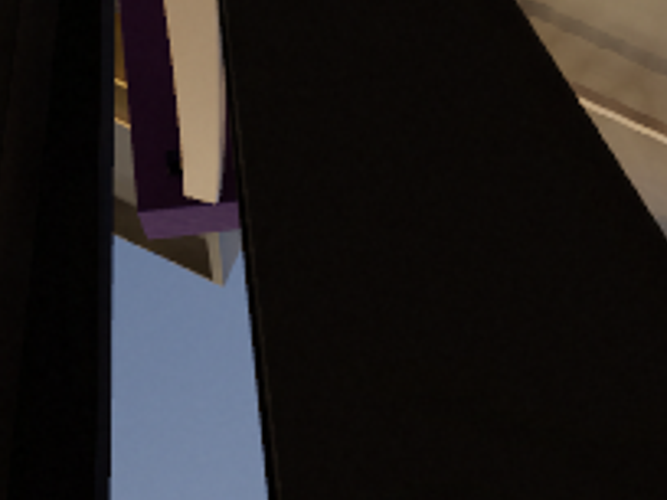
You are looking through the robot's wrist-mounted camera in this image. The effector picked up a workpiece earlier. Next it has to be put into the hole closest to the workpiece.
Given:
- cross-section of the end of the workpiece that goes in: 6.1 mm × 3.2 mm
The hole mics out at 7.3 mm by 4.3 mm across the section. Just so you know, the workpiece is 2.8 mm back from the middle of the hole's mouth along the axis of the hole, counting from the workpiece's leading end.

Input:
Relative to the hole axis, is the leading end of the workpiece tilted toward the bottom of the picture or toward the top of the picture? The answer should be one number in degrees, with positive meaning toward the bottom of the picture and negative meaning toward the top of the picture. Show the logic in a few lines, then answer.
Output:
Leading end at (202, 190)
50 mm back along its center line: (196, 131)
If it were straight, that would be at (195, 135)
The difference has a component of 4.4 px toward the top of the picture
At about 7.04 px/mm, that's 4.4 / 7.04 = 0.6 mm
Its back end leans asin(0.6 / 50) = 1° that way, so its leading end points toward the bottom of the picture
Answer: 1
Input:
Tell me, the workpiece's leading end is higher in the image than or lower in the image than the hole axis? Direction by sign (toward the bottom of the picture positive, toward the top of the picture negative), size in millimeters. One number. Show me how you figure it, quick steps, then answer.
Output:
Leading end at (202, 190), hole at (187, 160)
Gap along the axis ≈ 2.8 mm
Pushed straight in, it lands at (203, 193)
Its miss has a component of 32.4 px toward the bottom of the picture
Scale that way ≈ 5.9 px/mm
Offset = 32.4 / 5.9 = 5.5 mm
Answer: 5.5
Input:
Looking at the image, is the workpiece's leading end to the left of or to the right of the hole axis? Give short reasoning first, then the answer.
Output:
Leading end at (202, 190), hole at (187, 160)
Gap along the axis ≈ 2.8 mm
Pushed straight in, it lands at (203, 193)
Its miss has a component of 16.0 px to the right
Scale that way ≈ 5.89 px/mm
Offset = 16.0 / 5.89 = 2.7 mm
Answer: right
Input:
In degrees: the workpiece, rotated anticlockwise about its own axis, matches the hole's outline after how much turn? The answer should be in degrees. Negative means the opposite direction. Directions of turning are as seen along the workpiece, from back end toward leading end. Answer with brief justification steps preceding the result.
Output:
Across its leading end, its midline runs from (185, 186) to (219, 195)
Matched to the hole, that would run from (185, 192) to (220, 188)
So it's rolled about 21° clockwise
Answer: 21
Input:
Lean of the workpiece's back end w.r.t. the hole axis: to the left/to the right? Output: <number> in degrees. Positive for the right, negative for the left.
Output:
0
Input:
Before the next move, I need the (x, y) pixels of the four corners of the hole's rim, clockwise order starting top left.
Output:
(164, 150), (207, 146), (209, 171), (167, 175)
